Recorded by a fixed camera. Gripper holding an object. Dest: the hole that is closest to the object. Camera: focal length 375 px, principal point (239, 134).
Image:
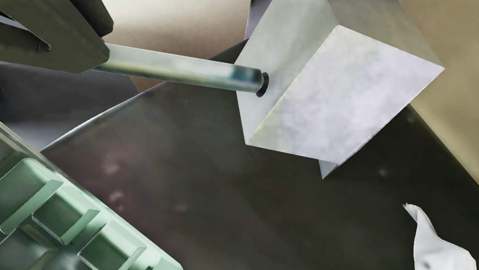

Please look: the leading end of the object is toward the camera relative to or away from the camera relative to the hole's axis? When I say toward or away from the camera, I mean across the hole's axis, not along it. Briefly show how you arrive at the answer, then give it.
Leading end at (261, 81), hole at (262, 84)
Gap along the axis ≈ 1.9 mm
Pushed straight in, it lands at (265, 82)
Its miss has a component of 3.0 px toward the camera
Scale that way ≈ 1.2 px/mm
Offset = 3.0 / 1.2 = 2.5 mm
Answer: toward
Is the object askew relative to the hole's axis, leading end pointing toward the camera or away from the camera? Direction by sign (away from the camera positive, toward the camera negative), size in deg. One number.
-3
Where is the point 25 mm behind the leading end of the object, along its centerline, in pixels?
(195, 71)
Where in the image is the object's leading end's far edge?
(257, 80)
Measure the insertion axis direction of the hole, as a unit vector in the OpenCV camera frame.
[0.89, 0.19, 0.42]
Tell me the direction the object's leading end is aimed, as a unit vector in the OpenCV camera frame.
[0.93, 0.09, 0.36]
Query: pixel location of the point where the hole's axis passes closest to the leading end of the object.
(257, 83)
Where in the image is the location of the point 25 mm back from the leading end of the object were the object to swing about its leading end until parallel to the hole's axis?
(198, 63)
